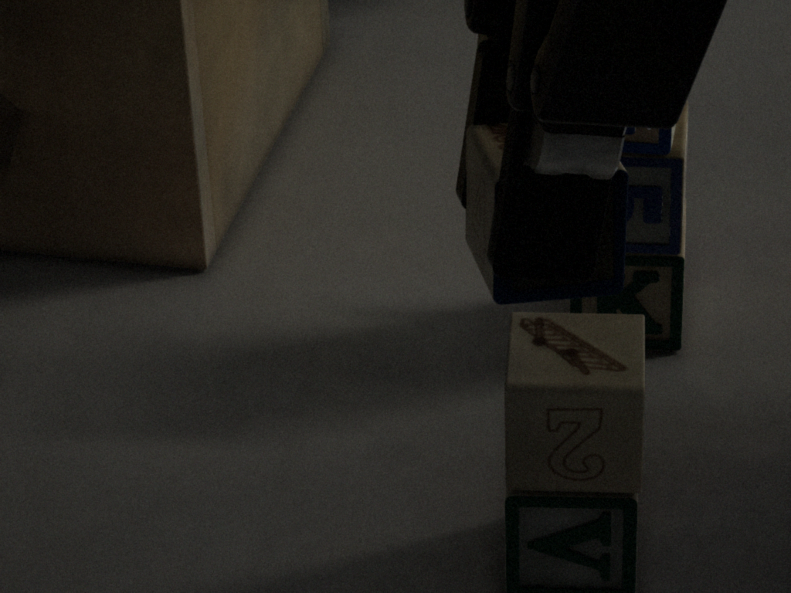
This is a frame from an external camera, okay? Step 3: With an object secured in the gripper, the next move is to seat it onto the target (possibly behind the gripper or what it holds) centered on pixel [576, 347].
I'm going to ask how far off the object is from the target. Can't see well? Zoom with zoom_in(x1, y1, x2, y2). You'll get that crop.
zoom_in(400, 200, 730, 530)
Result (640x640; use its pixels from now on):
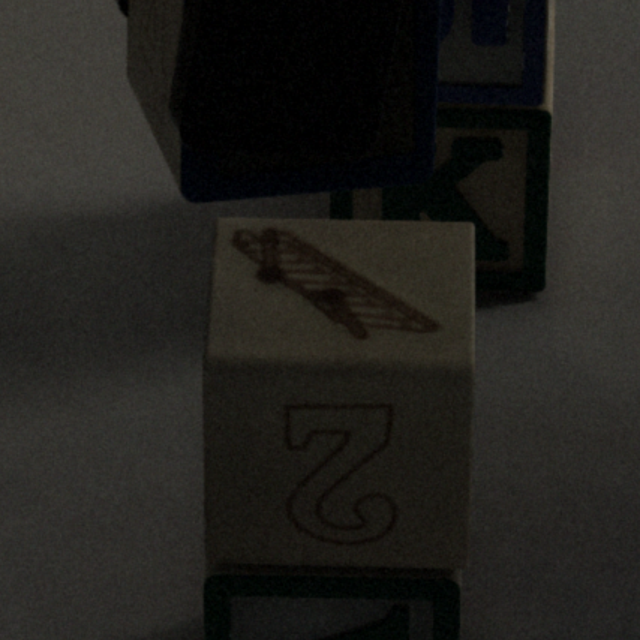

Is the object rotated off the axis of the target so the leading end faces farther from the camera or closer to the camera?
closer

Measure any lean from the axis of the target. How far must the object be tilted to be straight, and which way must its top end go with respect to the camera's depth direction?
7 degrees, top end toward the camera

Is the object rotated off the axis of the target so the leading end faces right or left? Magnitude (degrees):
1° left

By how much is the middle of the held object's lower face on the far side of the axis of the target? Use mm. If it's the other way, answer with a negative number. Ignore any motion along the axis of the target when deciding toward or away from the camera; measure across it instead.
-1.7

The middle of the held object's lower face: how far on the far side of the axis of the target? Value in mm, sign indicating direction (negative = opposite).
-1.7

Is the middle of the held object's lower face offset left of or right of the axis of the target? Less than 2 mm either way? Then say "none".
left

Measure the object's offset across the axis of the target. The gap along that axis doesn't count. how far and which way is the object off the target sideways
7.3 mm left

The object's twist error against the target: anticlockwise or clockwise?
The twist error is anticlockwise.

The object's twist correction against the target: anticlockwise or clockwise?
The twist correction is clockwise.

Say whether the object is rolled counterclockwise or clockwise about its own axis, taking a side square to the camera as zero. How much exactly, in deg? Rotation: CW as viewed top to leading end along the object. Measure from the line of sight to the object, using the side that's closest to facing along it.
14° counterclockwise

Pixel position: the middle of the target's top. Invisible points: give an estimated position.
(341, 287)

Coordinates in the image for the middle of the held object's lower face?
(276, 135)

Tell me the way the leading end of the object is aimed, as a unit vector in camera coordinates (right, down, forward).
[0.01, 0.89, 0.46]

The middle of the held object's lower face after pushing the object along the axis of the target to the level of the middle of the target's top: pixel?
(277, 295)

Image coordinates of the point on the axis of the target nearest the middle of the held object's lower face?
(342, 126)
